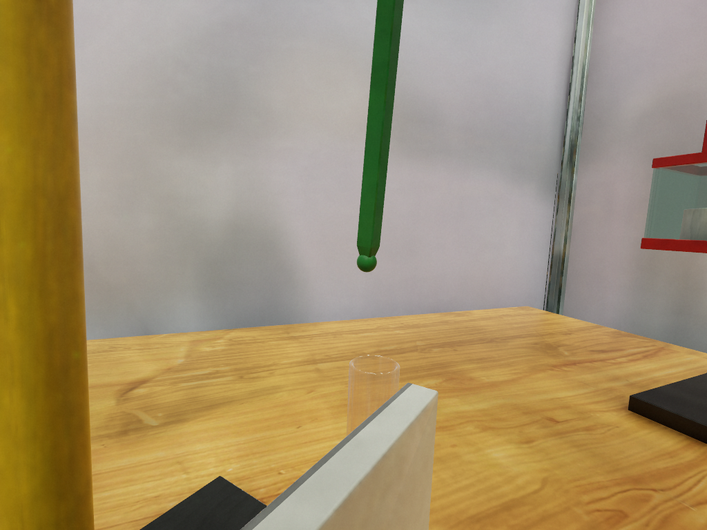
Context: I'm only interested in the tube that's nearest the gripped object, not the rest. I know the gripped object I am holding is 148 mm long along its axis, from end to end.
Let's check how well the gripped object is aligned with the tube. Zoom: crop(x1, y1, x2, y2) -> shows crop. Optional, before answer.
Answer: crop(140, 170, 490, 520)
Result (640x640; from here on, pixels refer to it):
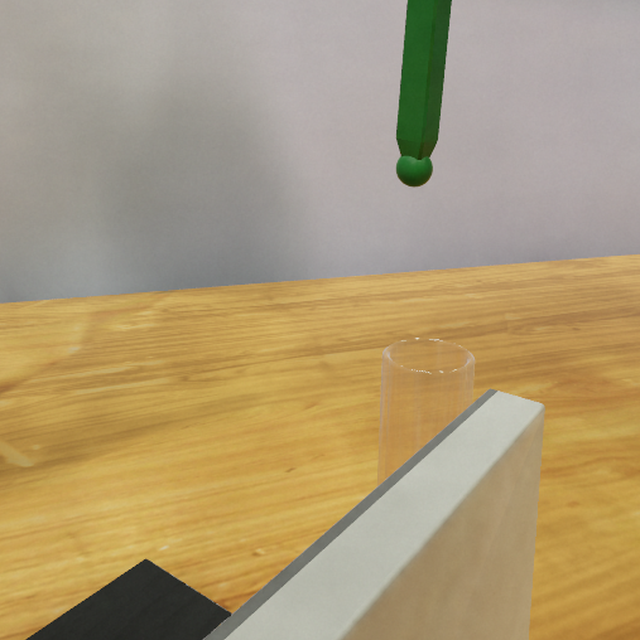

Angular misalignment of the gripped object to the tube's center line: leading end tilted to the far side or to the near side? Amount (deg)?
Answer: far side, 6°

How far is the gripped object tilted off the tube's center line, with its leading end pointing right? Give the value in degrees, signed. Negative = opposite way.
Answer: -3

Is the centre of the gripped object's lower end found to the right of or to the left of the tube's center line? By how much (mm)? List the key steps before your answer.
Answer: Leading end at (412, 186), tube at (428, 354)
Gap along the axis ≈ 23.6 mm
Pushed straight in, it lands at (404, 368)
Its miss has a component of 23.6 px left
Scale that way ≈ 7.58 px/mm
Offset = 23.6 / 7.58 = 3.1 mm
Answer: left, 3.1 mm

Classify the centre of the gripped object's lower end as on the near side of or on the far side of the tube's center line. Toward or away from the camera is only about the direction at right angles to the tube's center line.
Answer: near side

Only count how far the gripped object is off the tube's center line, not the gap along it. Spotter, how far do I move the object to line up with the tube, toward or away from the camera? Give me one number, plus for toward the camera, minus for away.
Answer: -5.5 mm

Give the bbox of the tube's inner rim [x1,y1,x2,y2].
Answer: [389, 339, 467, 370]

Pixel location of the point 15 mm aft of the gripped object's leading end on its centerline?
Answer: (423, 64)

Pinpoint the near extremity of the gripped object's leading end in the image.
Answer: (412, 190)

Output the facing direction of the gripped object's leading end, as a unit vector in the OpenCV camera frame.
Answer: [-0.08, 0.97, 0.21]

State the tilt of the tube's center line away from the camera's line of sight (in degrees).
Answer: 68°
